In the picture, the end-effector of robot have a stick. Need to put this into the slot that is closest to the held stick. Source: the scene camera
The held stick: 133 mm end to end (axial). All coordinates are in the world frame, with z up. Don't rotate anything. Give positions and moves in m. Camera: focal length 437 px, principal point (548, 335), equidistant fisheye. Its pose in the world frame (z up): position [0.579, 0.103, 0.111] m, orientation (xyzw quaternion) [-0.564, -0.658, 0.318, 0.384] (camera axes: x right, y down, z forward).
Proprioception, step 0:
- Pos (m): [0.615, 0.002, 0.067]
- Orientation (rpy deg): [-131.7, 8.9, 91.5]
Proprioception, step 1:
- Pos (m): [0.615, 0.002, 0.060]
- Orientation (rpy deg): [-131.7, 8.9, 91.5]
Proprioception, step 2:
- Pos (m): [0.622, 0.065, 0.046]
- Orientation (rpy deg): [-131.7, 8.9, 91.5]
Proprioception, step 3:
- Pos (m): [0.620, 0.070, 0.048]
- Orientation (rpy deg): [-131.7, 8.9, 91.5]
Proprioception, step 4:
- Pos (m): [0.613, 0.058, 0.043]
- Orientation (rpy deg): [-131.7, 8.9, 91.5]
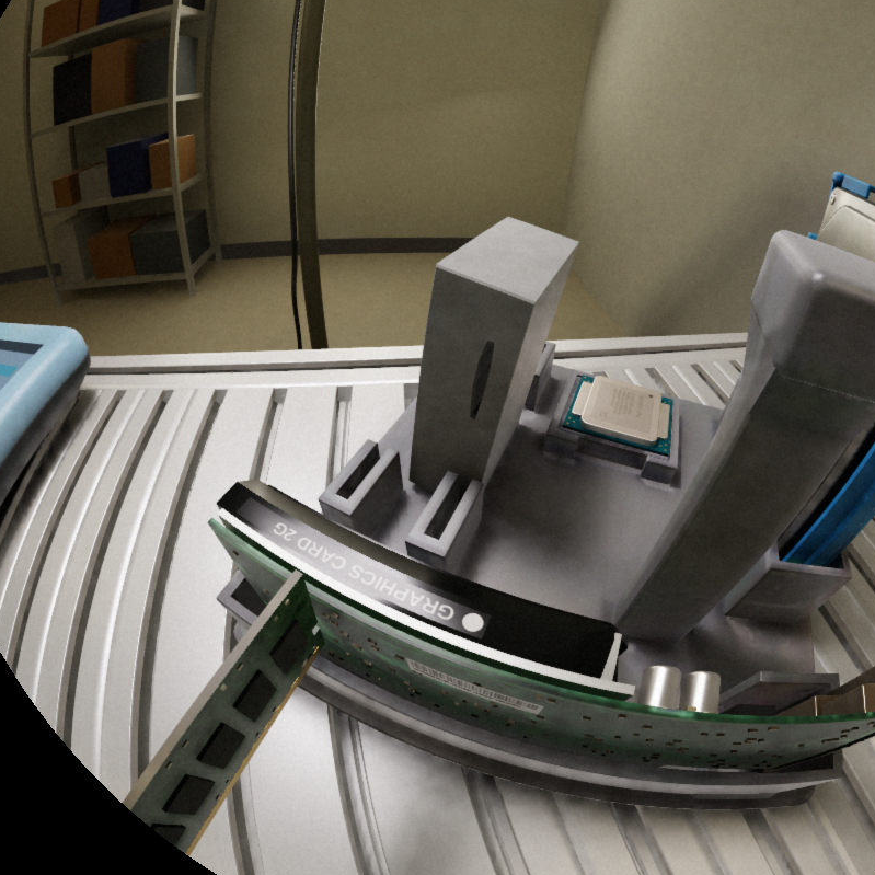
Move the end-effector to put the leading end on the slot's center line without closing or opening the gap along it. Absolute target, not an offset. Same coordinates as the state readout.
[0.613, 0.057, 0.035]
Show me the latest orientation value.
[-131.7, 8.9, 91.5]
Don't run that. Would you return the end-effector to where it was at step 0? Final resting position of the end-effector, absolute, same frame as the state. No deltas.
[0.615, 0.002, 0.067]
